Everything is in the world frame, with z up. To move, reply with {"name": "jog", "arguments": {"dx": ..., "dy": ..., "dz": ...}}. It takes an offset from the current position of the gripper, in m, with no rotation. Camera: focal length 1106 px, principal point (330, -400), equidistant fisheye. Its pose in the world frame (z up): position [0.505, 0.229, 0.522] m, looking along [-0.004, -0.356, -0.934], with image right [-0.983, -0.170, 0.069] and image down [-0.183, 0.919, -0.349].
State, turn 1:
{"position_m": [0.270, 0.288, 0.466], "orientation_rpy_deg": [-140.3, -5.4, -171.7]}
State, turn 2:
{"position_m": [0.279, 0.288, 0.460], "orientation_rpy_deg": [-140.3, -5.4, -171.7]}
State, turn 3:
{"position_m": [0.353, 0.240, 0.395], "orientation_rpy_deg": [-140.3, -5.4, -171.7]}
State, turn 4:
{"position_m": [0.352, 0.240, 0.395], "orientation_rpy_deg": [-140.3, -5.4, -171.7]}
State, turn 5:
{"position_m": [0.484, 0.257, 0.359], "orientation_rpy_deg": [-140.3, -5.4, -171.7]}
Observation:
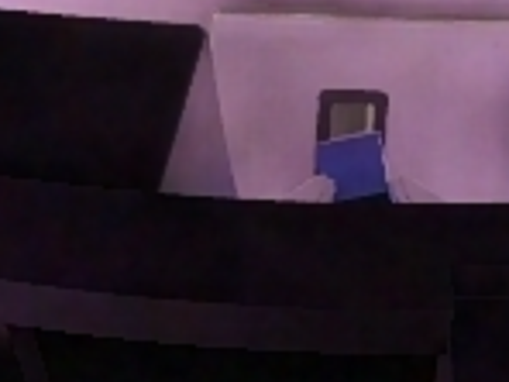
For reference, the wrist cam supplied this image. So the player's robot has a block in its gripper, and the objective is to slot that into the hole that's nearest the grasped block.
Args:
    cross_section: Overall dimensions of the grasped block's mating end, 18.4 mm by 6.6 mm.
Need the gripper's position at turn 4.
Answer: [0.352, 0.240, 0.395]
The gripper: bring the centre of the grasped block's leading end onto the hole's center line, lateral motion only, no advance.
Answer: {"name": "jog", "arguments": {"dx": 0.001, "dy": -0.003, "dz": 0.000}}
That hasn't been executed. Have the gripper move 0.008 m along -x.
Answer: {"name": "jog", "arguments": {"dx": -0.008, "dy": 0.000, "dz": 0.000}}
